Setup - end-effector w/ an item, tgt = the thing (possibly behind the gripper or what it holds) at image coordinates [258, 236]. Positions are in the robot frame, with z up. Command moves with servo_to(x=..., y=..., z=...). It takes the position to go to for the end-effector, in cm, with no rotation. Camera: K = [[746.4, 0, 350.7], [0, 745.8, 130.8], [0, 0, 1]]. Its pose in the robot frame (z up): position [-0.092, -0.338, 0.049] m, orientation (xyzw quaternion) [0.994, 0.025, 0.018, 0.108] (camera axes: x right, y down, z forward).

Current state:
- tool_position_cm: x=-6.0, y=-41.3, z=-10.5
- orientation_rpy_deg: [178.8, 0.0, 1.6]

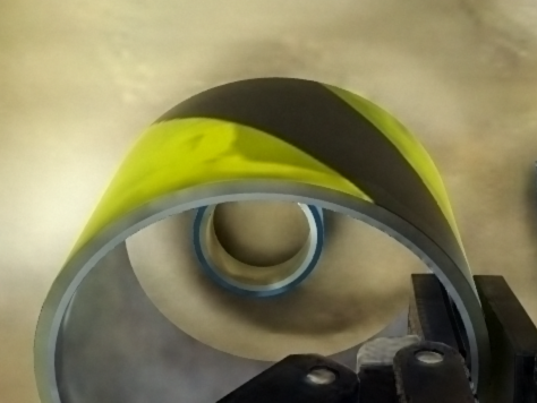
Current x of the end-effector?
-6.0

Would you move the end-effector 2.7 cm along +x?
servo_to(x=-3.3, y=-41.3, z=-10.5)

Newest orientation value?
[178.8, 0.0, 1.6]

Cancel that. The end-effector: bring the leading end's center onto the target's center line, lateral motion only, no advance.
servo_to(x=-6.6, y=-41.6, z=-10.5)
